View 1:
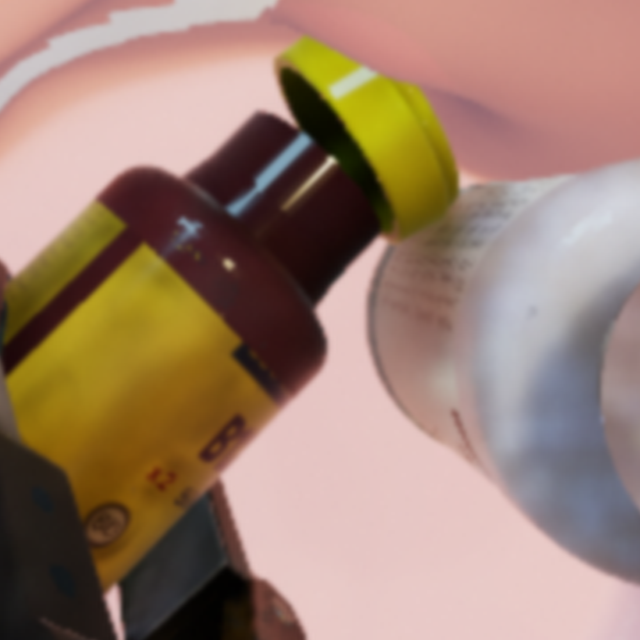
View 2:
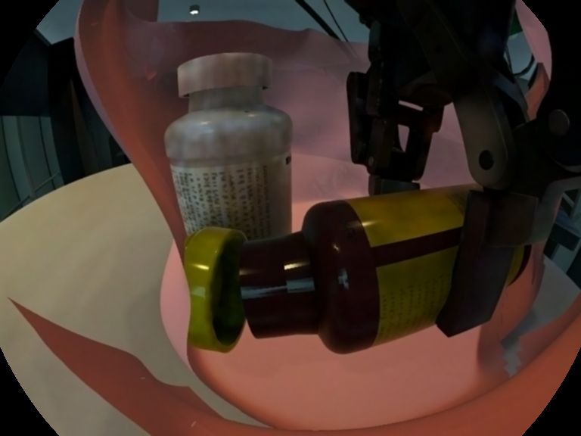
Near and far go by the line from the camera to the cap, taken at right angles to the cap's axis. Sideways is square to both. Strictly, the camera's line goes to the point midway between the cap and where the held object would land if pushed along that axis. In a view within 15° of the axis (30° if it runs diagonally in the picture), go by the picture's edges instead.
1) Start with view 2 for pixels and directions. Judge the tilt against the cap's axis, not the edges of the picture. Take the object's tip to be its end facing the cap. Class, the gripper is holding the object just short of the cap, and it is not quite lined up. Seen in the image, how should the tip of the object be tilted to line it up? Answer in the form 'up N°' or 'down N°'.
up 13°
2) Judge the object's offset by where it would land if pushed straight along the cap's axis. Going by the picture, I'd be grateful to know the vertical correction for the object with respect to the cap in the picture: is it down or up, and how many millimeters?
Down, 1 mm
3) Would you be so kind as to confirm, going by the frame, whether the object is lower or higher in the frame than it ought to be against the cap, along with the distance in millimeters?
Higher, 1 mm
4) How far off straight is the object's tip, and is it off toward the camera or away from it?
3°, toward the camera
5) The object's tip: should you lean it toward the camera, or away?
away
